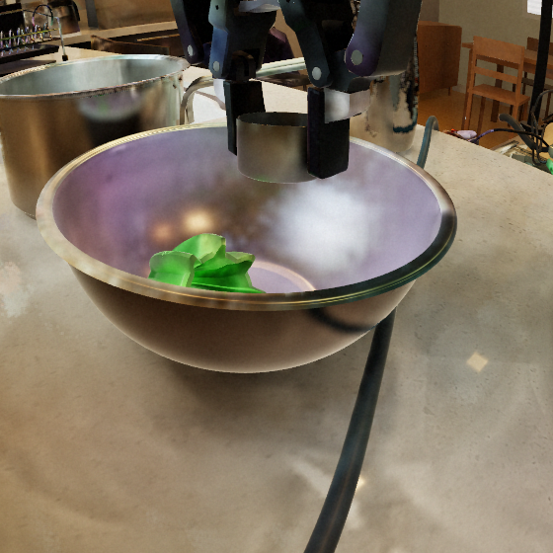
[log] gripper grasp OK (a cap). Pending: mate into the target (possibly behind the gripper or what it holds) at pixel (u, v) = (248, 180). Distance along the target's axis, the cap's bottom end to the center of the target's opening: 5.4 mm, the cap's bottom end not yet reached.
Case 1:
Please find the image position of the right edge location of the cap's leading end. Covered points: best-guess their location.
(323, 173)

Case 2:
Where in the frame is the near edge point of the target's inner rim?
(233, 303)

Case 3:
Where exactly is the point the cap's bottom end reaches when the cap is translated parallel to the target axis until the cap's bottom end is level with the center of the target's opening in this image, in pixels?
(280, 182)

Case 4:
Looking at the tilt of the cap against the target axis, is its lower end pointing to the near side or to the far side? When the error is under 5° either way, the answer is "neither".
near side

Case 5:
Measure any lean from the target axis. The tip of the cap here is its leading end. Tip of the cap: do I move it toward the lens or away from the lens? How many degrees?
Away from the lens, 7°

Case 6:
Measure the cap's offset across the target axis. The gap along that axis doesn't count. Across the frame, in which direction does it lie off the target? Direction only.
right
